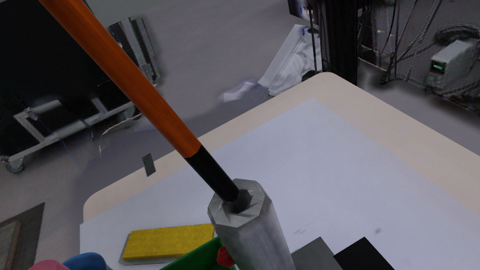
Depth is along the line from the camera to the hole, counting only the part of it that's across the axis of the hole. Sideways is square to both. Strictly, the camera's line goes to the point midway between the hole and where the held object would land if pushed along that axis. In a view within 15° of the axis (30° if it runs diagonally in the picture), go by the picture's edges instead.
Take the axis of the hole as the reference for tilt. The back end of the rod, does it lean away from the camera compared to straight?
Yes

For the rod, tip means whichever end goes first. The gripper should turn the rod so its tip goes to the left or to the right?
So the tip goes to the left.

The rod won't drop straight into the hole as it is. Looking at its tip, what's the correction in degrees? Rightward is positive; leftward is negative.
-11°

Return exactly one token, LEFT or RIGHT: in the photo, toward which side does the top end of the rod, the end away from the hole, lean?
LEFT
